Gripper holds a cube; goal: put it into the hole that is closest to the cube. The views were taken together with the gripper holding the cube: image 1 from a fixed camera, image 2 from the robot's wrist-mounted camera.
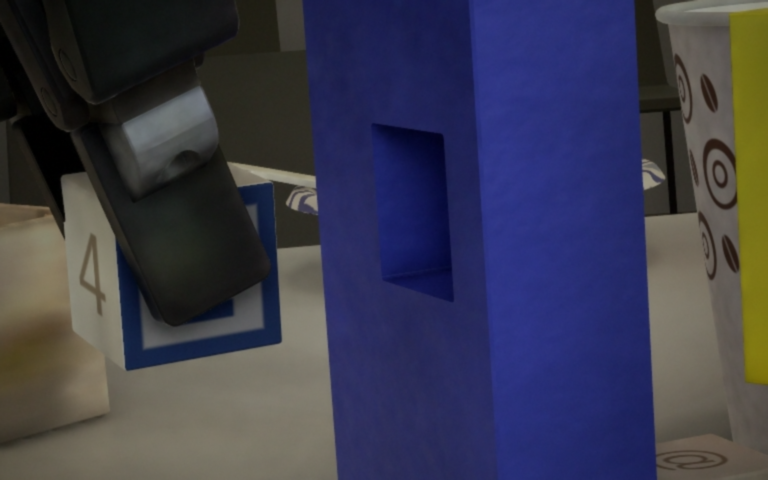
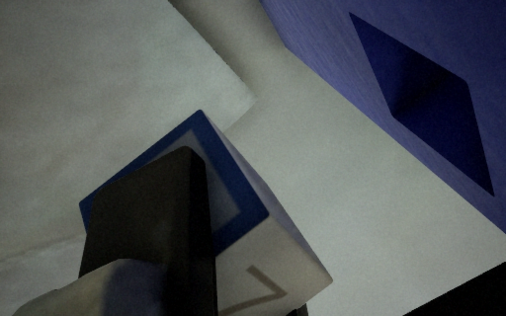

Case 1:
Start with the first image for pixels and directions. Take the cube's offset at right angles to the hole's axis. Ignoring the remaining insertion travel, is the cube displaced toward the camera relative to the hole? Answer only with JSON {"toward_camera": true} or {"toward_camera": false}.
{"toward_camera": false}
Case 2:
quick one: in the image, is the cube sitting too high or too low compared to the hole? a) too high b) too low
b
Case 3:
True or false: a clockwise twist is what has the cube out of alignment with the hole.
True
